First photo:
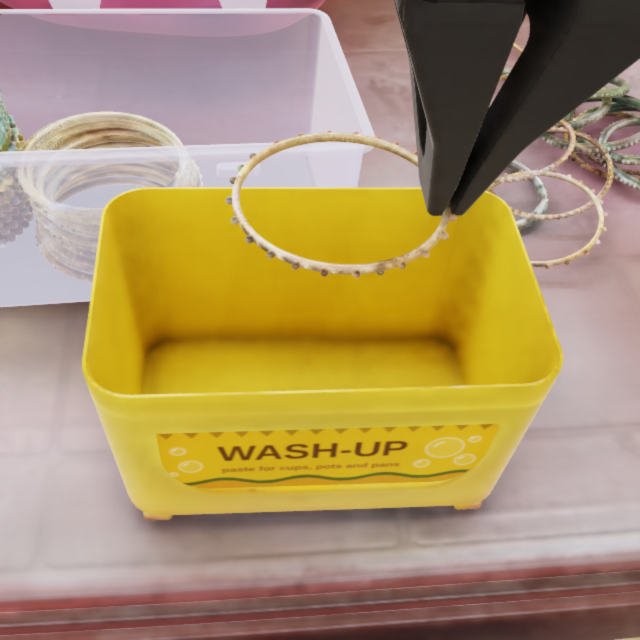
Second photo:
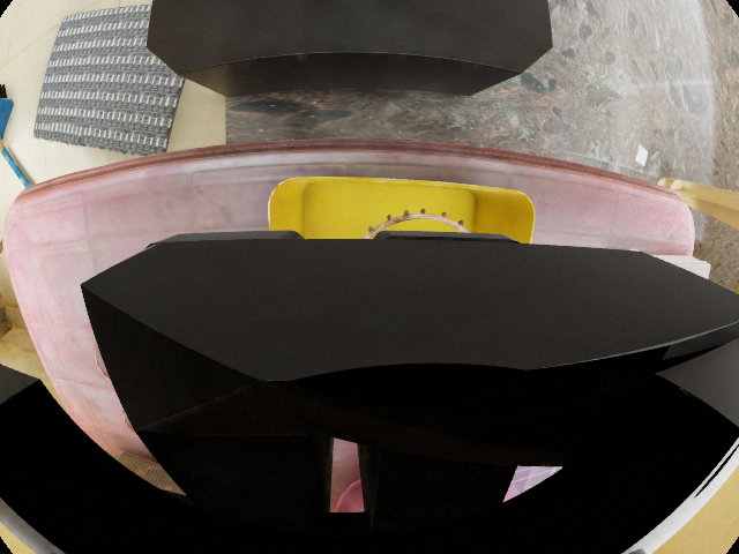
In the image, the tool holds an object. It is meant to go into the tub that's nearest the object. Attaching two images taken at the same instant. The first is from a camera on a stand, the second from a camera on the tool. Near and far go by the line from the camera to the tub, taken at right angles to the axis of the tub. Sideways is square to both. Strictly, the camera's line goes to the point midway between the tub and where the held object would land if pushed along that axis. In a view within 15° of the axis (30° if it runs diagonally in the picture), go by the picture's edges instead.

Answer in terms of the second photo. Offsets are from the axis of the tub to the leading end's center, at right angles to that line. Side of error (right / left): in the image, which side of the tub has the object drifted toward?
Left
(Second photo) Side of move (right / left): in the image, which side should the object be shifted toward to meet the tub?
Right
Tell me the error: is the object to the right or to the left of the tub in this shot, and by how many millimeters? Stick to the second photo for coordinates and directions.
To the left, 0.6 millimeters
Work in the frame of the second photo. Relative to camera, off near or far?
Near
